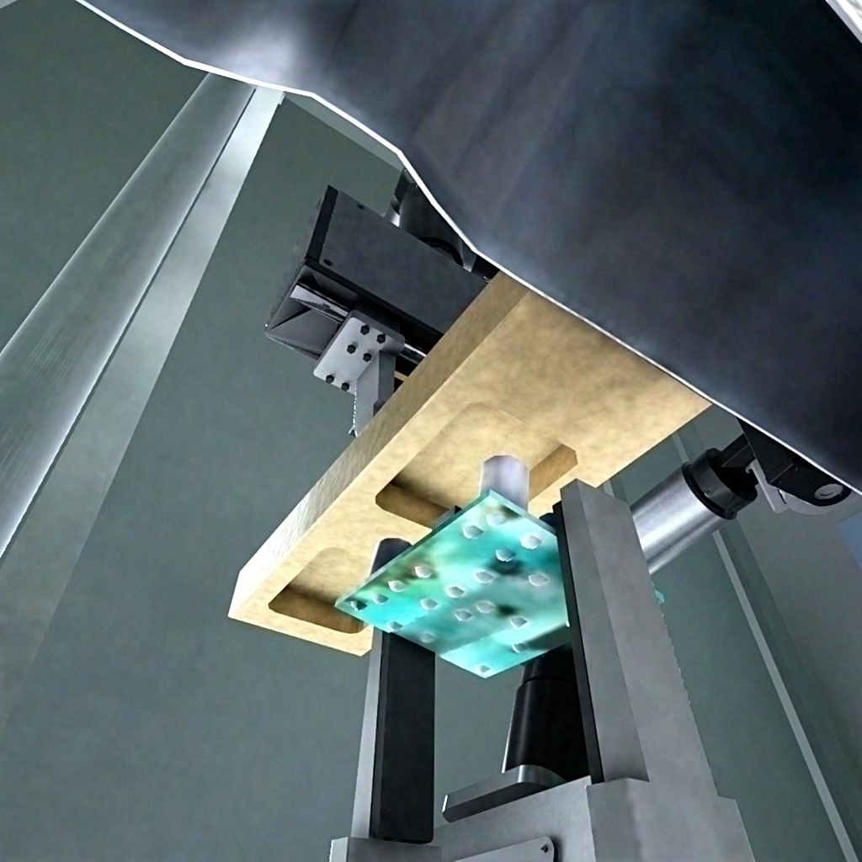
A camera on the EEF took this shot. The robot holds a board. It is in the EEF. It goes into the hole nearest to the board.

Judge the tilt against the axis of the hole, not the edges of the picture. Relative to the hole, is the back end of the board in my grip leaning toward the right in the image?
No
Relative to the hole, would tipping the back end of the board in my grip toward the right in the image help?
Yes
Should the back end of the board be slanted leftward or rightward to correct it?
It should be slanted rightward.
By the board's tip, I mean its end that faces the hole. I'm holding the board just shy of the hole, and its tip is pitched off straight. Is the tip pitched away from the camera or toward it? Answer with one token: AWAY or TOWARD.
AWAY
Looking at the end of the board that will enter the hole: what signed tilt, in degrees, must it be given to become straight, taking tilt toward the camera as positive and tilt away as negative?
1.9°
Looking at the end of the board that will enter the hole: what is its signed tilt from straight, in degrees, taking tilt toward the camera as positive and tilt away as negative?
-1.9°
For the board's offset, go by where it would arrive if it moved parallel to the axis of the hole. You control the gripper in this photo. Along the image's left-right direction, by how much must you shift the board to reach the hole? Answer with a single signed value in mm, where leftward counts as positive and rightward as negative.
+3.2 mm
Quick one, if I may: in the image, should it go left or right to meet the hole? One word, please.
left
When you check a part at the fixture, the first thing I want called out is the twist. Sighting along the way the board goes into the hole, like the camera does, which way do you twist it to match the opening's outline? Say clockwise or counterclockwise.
counterclockwise
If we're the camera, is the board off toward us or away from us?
toward us
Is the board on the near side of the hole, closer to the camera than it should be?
Yes
